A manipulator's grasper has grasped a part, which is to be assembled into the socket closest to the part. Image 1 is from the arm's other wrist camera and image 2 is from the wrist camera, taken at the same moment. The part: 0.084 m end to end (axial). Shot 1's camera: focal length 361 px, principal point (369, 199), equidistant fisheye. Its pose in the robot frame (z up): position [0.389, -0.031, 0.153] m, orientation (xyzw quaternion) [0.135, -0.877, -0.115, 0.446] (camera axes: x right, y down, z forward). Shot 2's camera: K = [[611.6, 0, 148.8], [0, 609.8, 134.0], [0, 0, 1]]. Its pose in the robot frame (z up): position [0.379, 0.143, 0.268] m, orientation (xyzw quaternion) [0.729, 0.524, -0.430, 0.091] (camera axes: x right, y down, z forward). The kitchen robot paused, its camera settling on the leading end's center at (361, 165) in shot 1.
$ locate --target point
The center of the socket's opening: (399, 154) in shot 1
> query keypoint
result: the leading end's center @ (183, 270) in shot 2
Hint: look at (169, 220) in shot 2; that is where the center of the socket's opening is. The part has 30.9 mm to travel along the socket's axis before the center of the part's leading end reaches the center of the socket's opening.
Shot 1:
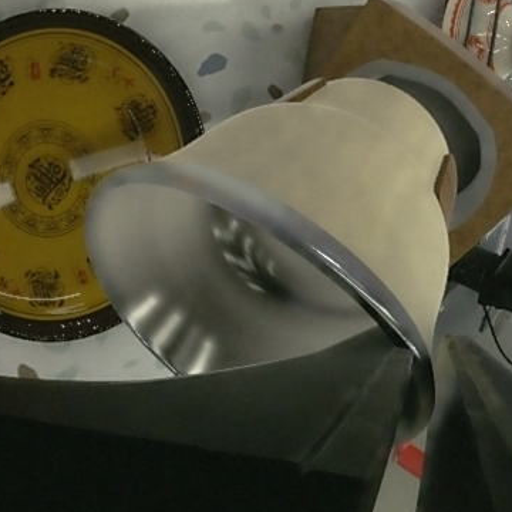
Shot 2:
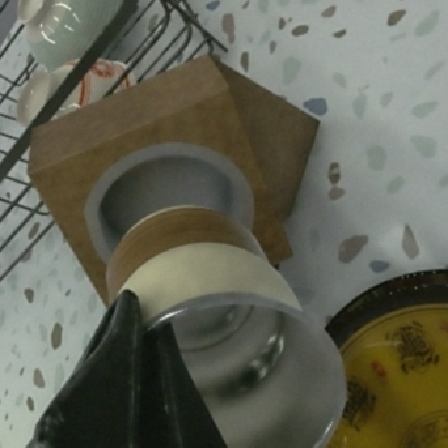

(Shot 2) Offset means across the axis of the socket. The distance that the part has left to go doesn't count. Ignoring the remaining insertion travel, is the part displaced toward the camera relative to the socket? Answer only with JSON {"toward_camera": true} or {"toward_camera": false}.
{"toward_camera": false}
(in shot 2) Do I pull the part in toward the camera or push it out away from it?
Pull it in toward the camera, 6.7 mm.
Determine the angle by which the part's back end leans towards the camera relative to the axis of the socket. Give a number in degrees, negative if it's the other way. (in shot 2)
+8
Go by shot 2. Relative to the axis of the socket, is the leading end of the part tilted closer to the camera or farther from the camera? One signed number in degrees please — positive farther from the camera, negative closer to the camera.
+8
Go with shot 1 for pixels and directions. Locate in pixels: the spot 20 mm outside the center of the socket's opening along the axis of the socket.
(383, 169)
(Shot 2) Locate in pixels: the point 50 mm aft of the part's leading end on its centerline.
(204, 340)
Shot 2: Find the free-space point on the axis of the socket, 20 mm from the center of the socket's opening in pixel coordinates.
(176, 244)
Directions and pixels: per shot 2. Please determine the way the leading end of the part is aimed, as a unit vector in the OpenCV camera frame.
[-0.10, -0.29, 0.95]
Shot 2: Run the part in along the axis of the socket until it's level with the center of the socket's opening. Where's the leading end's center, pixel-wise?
(172, 231)
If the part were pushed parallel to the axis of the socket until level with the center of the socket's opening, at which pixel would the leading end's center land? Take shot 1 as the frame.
(389, 142)
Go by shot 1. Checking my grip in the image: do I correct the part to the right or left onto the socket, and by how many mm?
Right, 4.7 mm
